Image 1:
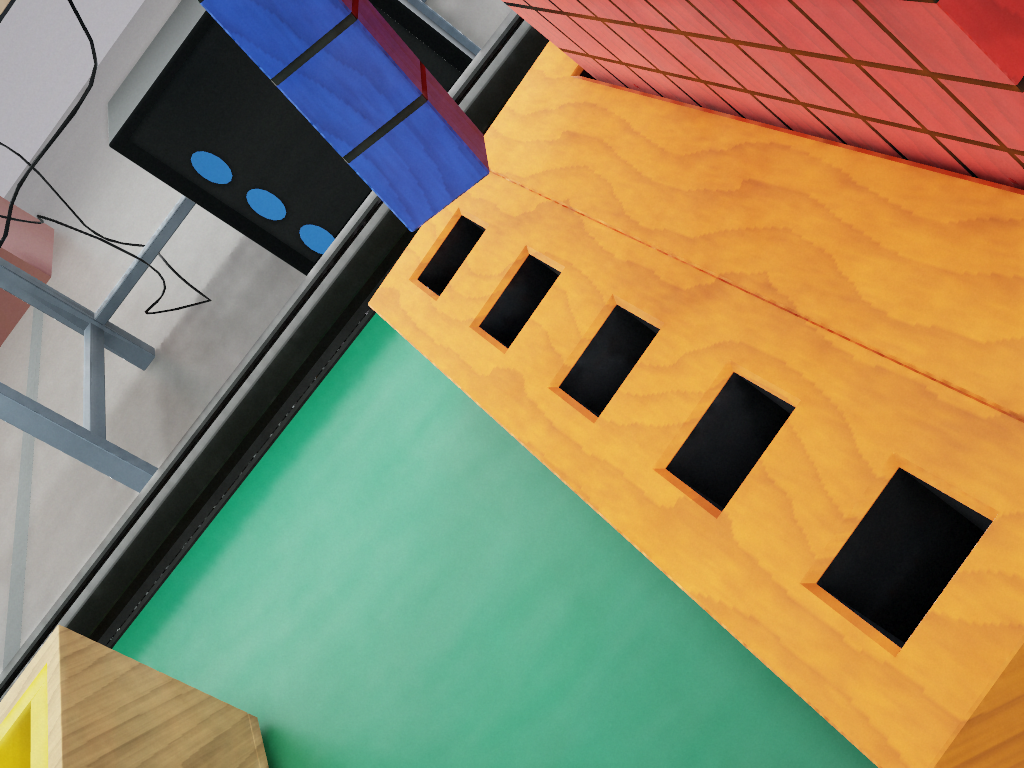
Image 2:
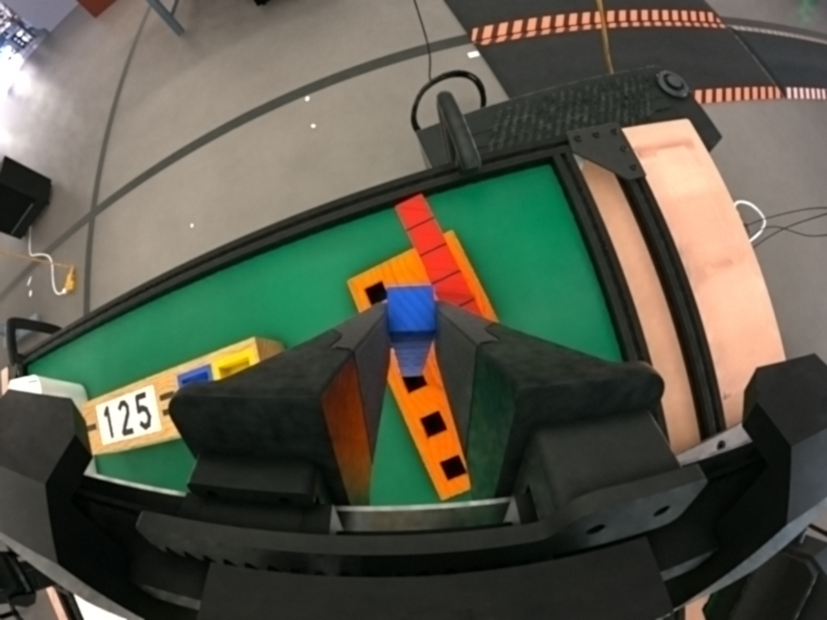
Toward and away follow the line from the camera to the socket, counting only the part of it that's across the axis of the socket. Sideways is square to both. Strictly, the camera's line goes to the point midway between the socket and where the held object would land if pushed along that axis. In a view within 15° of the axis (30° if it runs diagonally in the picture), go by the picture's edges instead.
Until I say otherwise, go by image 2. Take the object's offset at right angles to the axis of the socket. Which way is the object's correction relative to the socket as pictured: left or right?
Left
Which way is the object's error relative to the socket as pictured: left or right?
Right
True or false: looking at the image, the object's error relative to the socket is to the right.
True
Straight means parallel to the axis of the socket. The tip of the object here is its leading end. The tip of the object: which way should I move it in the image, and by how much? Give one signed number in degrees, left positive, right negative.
-10°
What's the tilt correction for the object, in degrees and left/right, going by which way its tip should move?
10° right
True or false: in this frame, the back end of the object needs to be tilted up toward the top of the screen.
False
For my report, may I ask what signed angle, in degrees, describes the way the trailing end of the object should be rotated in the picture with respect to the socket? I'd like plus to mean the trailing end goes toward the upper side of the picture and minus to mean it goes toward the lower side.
-5°
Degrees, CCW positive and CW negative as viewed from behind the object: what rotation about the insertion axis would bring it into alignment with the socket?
21°
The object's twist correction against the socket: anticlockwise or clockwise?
The twist correction is anticlockwise.
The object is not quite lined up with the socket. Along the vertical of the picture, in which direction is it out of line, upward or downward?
Upward
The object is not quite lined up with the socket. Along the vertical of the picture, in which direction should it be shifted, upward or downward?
Downward
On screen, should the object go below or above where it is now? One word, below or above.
below
